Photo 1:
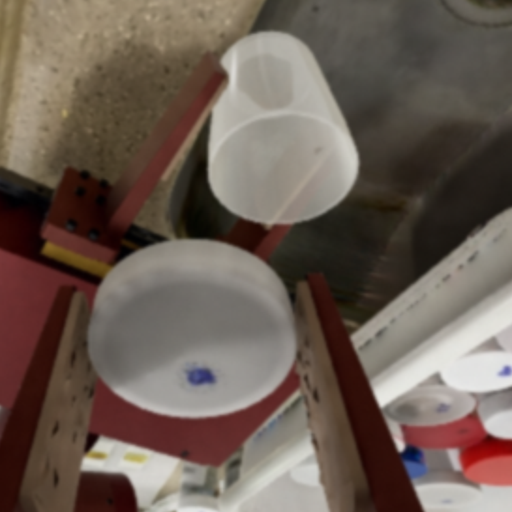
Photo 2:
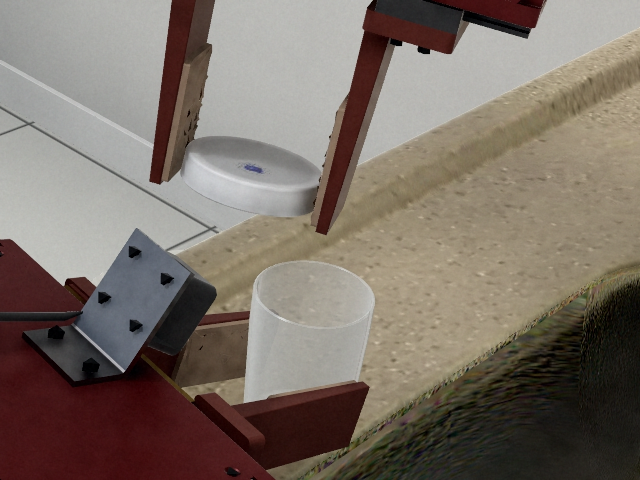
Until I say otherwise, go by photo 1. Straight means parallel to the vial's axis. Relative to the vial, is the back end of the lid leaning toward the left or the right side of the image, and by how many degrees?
Toward the right side, 4.5 degrees
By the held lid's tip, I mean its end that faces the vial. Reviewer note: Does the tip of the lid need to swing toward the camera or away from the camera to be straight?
The tip needs to swing 12.1° toward the camera.
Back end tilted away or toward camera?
toward
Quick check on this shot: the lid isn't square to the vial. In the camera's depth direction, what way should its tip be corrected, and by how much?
Toward the camera, 12.1°
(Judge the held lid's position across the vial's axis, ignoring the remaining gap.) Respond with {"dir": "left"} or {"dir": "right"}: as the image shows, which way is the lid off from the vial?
{"dir": "left"}
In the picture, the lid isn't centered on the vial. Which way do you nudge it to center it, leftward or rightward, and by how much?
Rightward, 23.1 mm
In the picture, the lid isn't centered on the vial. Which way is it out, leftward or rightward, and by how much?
Leftward, 23.1 mm
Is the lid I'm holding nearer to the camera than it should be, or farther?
It's farther than it should be.
